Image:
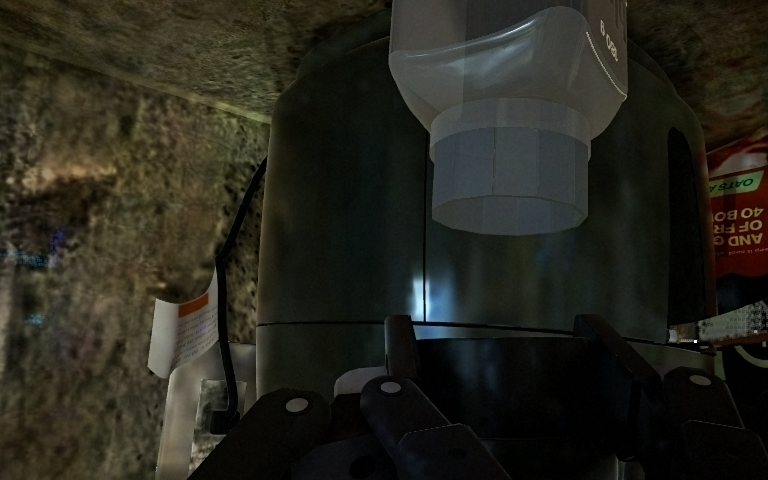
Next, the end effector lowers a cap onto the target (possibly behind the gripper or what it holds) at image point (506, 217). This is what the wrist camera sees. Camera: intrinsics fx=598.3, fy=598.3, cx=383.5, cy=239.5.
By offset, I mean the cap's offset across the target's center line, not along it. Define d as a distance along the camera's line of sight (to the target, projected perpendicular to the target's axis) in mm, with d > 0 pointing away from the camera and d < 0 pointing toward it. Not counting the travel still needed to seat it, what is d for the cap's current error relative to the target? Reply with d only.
4.2
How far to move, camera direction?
4.2 mm toward the camera.
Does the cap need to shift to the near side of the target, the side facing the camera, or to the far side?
near
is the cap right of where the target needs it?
no
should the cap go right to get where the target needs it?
yes
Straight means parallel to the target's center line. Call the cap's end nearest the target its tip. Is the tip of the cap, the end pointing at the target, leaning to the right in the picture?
No
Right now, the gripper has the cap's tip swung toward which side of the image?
Left
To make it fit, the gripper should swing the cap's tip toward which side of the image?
Right
